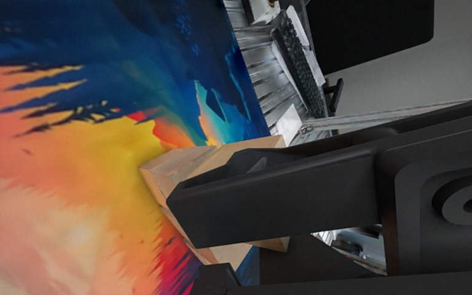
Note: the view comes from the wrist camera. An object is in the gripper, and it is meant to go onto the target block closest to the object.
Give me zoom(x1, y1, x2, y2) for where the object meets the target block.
zoom(140, 120, 290, 270)
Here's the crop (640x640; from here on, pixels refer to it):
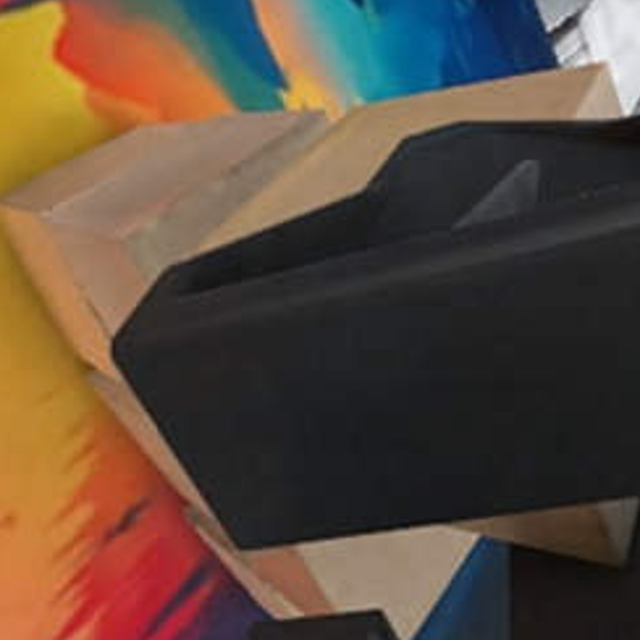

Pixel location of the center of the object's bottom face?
(338, 286)

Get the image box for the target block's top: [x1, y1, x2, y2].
[118, 105, 413, 463]

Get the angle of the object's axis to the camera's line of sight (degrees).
49°

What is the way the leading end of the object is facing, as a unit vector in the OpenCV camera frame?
[-0.82, 0.13, 0.56]

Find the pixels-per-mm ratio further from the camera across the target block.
3.5

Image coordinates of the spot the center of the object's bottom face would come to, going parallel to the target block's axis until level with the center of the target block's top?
(281, 272)

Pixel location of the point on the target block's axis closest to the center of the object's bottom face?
(347, 289)

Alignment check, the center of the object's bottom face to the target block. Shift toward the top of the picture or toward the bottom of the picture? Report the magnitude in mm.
Down, 0.3 mm

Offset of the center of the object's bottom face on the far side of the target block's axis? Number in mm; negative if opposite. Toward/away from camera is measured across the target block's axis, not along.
-2.4

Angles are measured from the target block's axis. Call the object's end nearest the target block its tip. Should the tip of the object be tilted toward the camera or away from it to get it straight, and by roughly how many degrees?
Away from the camera, 10°

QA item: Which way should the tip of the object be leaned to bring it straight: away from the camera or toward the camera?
The tip should be leaned 10° away from the camera.

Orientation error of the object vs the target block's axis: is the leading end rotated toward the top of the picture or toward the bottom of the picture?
Down

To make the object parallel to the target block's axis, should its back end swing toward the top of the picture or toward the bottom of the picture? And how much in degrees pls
Down, 10°
